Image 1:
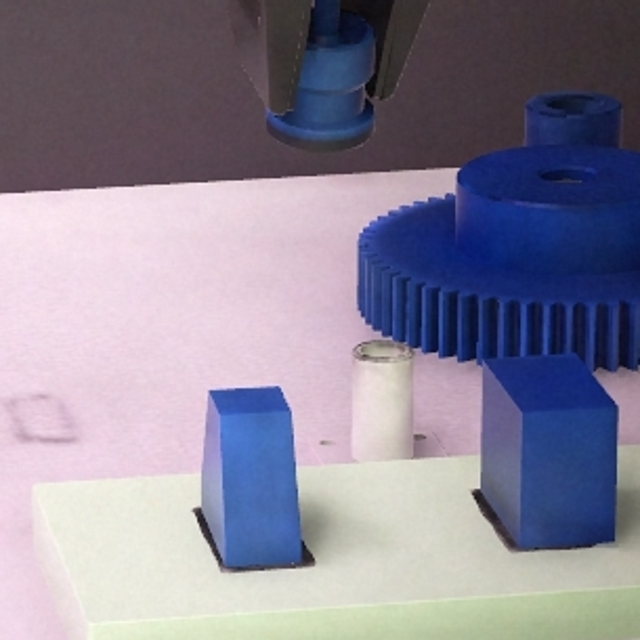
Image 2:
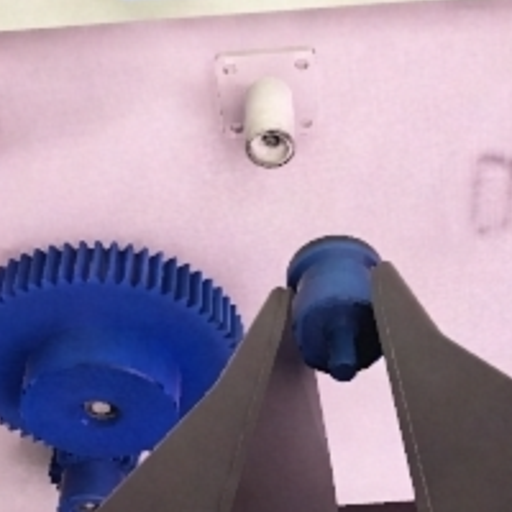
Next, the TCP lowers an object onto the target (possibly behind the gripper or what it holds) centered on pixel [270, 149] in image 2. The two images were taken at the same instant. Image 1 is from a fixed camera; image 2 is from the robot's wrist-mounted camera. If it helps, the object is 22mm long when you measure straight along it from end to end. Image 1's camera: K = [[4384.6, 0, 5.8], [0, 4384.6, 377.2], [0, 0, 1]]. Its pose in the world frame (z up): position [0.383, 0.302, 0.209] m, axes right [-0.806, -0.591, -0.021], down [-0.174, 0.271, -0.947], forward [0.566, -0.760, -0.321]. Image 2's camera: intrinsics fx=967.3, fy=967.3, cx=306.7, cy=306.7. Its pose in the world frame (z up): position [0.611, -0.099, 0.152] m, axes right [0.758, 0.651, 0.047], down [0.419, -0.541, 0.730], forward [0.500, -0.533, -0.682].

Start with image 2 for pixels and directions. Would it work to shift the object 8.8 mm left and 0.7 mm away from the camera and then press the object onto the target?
No. Tilt the object's rear end 11.3° away from the camera, pivoting on its leading end. Then make that move, and push it straight on.
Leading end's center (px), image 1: (319, 130)
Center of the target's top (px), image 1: (383, 349)
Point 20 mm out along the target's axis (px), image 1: (384, 206)
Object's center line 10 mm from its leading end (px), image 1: (323, 61)
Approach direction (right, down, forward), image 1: [0.02, 0.95, 0.32]
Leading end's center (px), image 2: (335, 275)
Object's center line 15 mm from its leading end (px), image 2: (341, 338)
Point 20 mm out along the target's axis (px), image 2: (273, 230)
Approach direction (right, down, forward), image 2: [-0.05, -0.73, 0.68]
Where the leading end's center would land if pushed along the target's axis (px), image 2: (323, 142)
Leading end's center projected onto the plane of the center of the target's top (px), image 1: (319, 354)
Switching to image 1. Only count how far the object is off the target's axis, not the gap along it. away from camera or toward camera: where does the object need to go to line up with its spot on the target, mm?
away from camera, 2.4 mm
